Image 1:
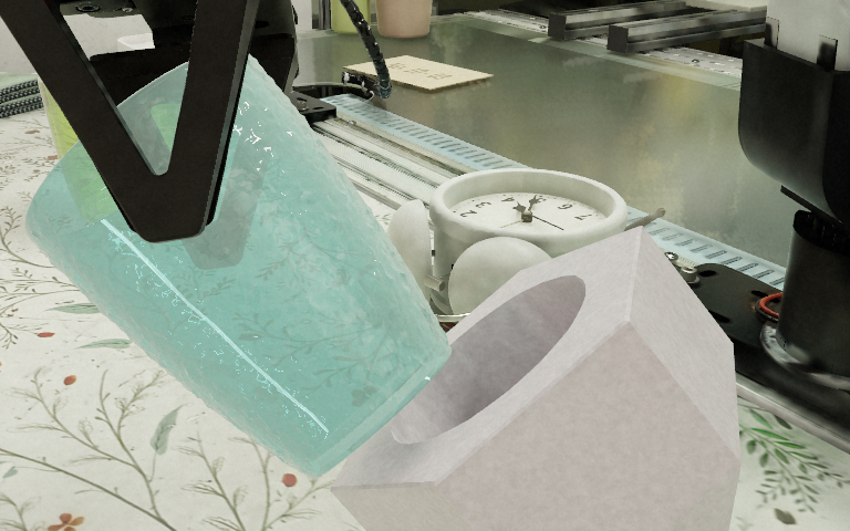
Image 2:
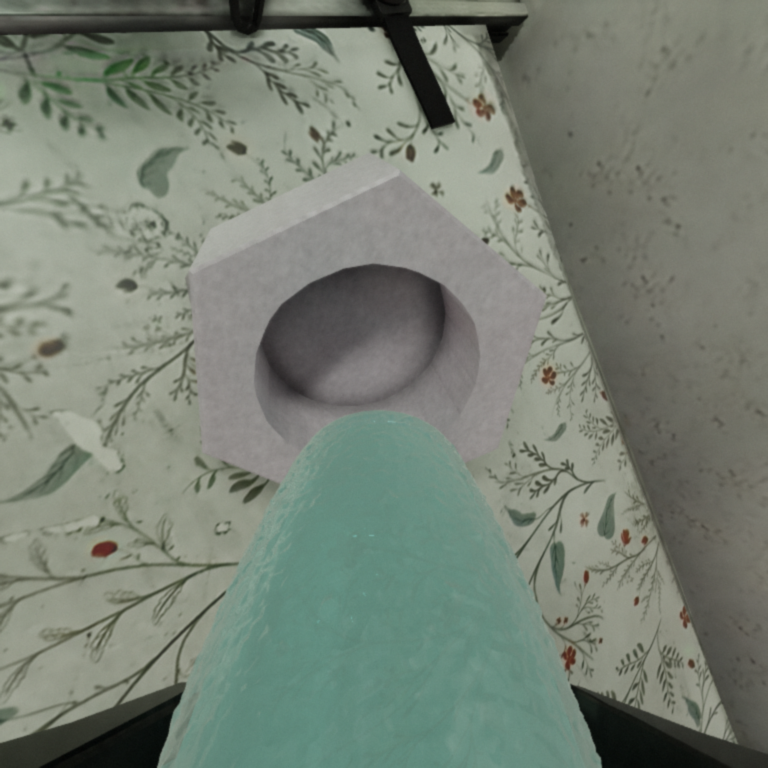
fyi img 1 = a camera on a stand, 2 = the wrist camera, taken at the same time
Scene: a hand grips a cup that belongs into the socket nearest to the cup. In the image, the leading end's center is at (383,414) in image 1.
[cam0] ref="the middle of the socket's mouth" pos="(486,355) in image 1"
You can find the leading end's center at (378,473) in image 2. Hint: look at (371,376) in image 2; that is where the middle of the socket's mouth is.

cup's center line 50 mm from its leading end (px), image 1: (263,279)
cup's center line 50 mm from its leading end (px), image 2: (378,618)
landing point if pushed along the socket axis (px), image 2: (374,458)
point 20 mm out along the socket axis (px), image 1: (442,302)

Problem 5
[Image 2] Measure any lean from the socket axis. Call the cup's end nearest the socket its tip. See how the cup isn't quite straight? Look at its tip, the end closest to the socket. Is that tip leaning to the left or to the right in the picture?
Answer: Right
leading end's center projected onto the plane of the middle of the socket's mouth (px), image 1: (401,434)
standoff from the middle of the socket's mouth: 7.6 mm
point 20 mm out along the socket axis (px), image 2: (383,413)
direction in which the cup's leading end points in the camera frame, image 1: [0.67, 0.75, 0.00]

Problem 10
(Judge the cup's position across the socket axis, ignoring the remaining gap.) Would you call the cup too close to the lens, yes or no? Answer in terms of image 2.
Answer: No

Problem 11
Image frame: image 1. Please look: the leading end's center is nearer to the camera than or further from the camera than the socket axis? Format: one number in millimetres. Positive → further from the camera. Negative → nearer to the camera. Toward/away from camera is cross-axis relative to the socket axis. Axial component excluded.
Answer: -3.8

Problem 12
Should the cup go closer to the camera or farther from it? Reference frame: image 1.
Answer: Farther

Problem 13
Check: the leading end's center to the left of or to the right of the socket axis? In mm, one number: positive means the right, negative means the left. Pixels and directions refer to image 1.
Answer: -32.4

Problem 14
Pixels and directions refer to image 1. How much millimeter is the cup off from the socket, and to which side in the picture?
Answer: 32.4 mm to the left
